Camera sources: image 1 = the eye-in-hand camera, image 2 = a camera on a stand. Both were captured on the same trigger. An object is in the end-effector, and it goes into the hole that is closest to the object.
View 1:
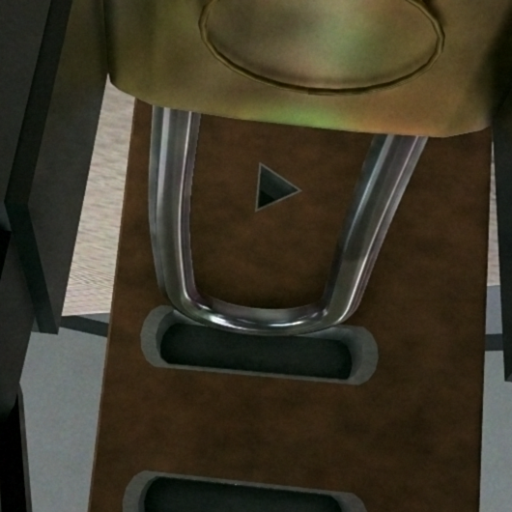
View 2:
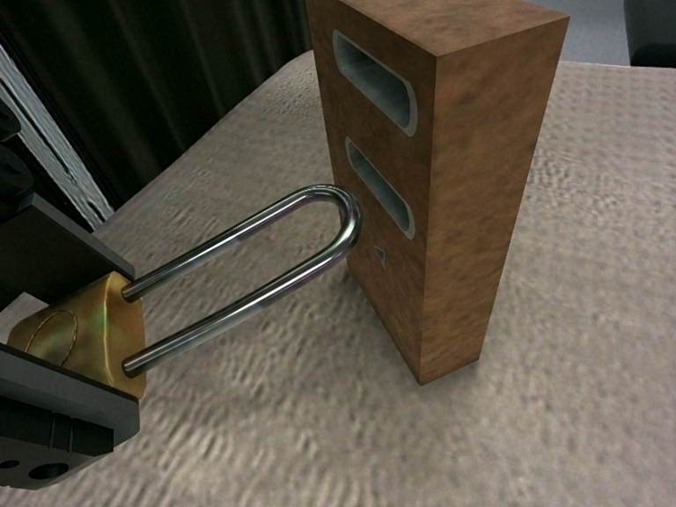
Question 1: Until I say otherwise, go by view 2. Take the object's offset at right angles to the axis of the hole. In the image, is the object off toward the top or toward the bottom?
Bottom
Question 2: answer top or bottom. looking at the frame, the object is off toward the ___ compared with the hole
bottom
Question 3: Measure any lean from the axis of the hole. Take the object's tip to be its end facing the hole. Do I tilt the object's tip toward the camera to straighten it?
No.
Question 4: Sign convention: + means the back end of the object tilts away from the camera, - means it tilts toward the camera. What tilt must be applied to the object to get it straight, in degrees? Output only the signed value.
-10
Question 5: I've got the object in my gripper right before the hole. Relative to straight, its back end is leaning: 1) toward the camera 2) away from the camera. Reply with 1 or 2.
2
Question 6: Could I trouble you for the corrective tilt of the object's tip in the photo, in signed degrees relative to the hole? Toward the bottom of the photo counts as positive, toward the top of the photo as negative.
+9°
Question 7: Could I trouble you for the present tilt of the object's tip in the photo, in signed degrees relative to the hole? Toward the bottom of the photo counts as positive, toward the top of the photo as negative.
-9°
